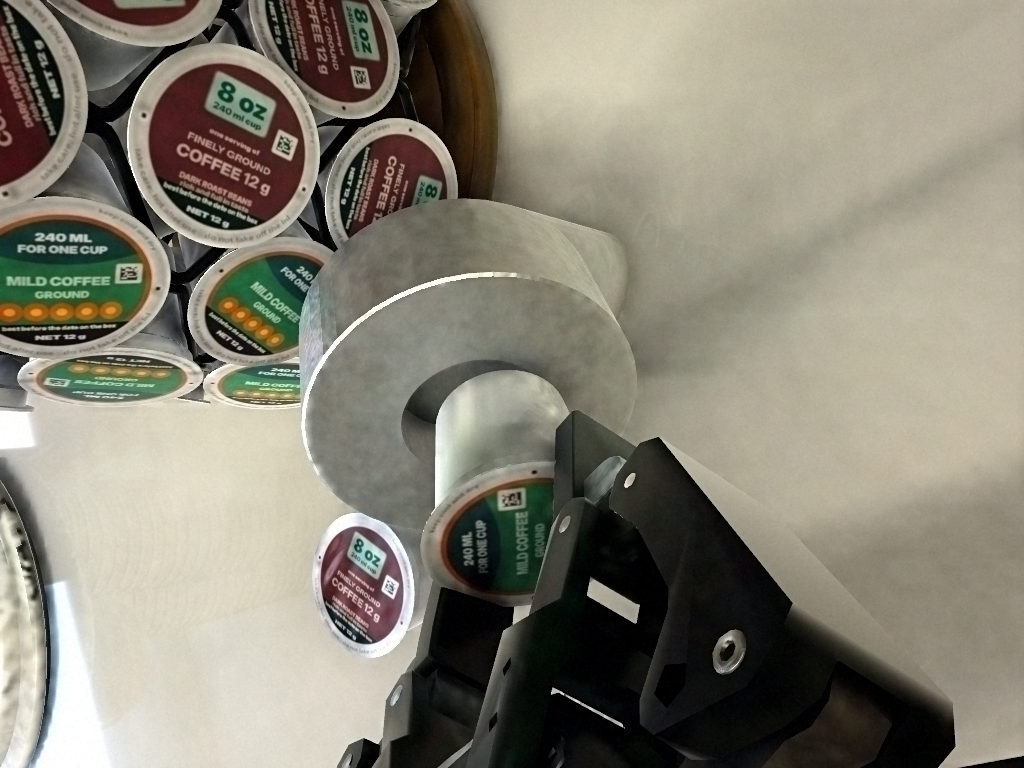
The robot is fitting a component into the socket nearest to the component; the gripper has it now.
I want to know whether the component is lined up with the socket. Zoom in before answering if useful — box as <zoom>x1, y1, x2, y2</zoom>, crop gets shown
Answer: <zoom>270, 300, 610, 640</zoom>
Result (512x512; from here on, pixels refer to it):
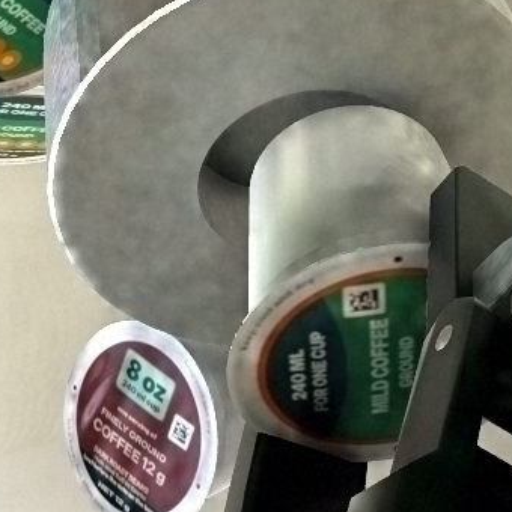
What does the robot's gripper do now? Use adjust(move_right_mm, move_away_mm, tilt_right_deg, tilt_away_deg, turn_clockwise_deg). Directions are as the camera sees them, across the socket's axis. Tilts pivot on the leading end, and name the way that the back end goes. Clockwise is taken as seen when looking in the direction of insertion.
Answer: adjust(-6.6, -0.2, 3, 2, 0)
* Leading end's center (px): (346, 177)
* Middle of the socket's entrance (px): (310, 179)
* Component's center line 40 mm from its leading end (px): (383, 340)
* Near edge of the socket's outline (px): (284, 95)
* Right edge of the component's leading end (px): (439, 153)
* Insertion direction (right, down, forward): [-0.21, -0.62, 0.75]
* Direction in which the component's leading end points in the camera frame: [-0.16, -0.62, 0.77]
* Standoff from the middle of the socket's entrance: 2.0 mm
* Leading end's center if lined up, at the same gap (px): (312, 186)
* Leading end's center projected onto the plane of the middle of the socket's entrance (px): (344, 170)
